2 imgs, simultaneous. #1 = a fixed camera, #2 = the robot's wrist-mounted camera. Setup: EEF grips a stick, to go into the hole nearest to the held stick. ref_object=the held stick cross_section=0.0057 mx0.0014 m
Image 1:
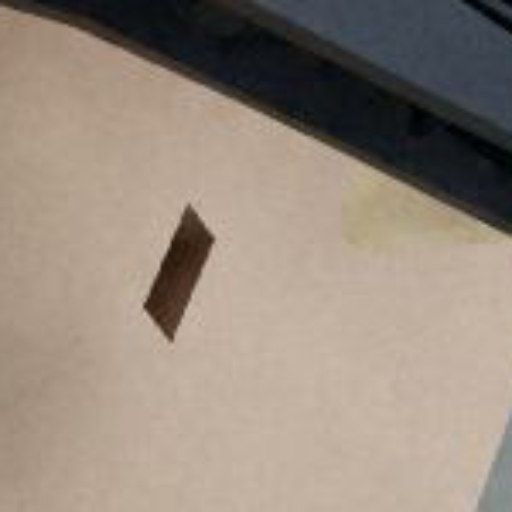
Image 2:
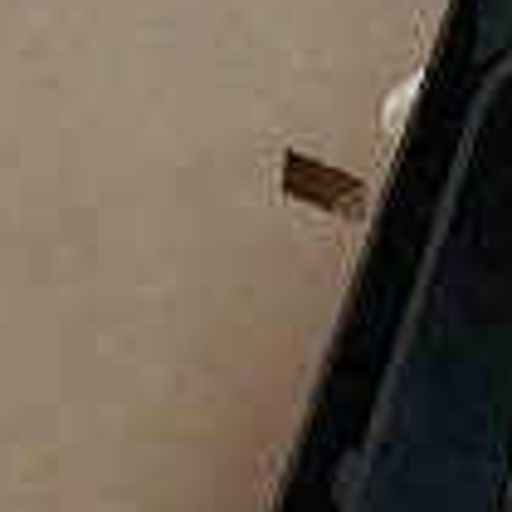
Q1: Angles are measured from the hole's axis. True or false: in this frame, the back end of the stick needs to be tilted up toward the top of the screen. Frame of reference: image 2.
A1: False
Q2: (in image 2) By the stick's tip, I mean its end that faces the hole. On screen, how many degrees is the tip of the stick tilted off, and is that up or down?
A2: 3.6°, down
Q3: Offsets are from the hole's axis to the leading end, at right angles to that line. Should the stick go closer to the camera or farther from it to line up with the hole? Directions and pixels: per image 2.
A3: Farther
